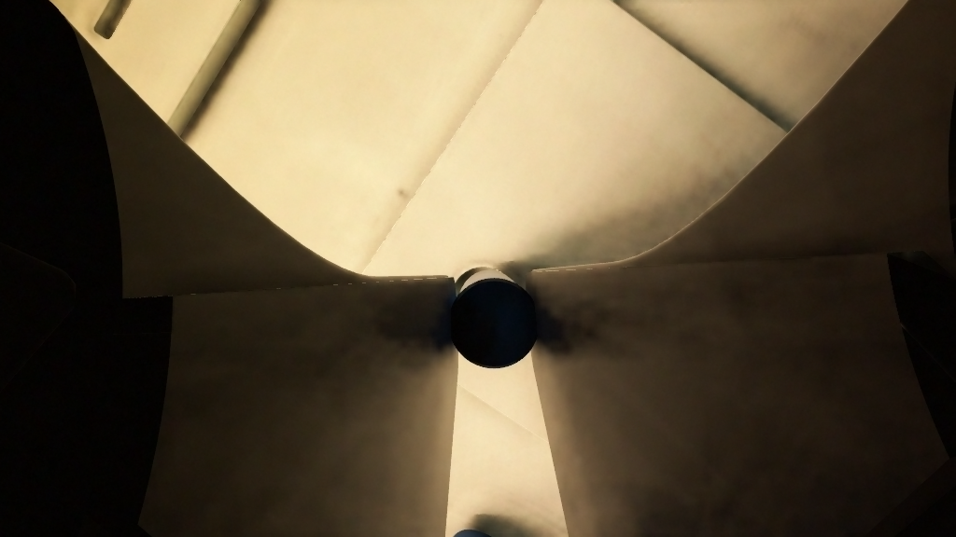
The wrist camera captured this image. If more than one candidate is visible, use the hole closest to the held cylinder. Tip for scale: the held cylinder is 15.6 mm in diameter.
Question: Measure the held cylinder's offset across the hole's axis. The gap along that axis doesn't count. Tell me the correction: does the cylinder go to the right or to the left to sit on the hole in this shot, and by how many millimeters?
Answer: To the left, 1.5 millimeters
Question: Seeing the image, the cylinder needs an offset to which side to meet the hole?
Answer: The left
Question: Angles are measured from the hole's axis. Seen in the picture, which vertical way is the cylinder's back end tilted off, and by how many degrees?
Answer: Up, 6°
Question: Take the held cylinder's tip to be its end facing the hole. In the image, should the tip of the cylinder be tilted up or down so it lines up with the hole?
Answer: up
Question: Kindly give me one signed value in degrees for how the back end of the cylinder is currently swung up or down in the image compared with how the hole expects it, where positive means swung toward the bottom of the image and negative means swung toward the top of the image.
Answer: -6°
